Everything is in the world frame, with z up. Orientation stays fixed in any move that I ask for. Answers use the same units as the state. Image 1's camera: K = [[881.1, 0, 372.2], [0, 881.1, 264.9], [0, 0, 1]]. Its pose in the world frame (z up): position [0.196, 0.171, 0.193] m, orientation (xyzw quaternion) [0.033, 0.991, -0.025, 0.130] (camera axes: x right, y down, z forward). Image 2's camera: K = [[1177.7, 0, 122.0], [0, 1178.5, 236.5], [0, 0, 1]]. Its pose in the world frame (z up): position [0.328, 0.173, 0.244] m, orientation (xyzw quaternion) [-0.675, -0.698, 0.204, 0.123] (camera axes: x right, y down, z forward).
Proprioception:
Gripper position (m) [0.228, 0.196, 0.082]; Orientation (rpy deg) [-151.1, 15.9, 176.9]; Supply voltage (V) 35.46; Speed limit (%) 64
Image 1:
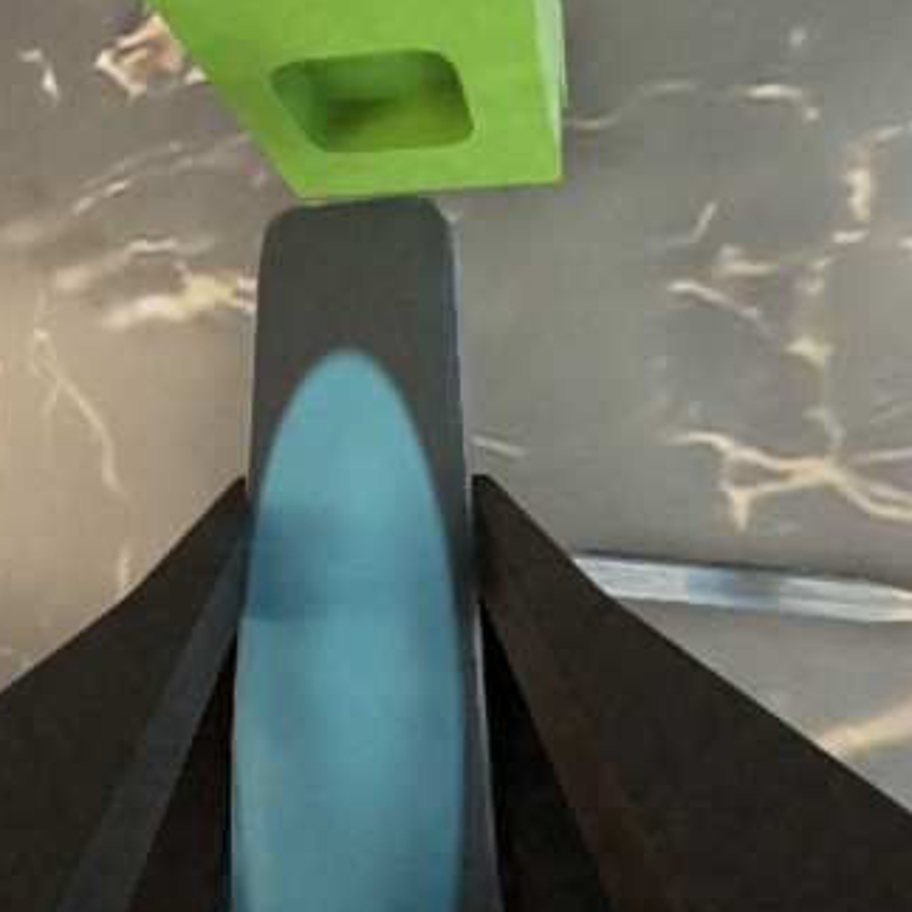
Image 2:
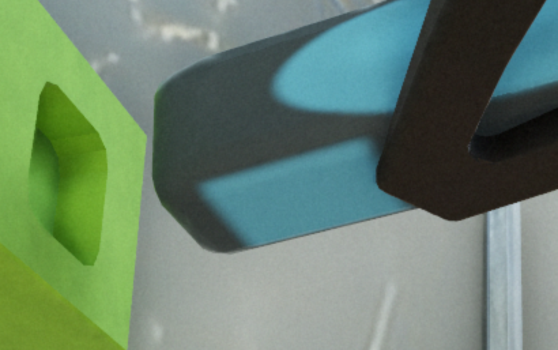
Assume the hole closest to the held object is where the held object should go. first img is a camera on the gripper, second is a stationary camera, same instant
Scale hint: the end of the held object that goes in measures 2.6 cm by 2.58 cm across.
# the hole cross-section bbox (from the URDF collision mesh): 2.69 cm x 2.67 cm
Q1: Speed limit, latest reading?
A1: 64%
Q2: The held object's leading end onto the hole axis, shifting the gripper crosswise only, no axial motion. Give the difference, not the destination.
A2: [-0.001, -0.001, 0.002]
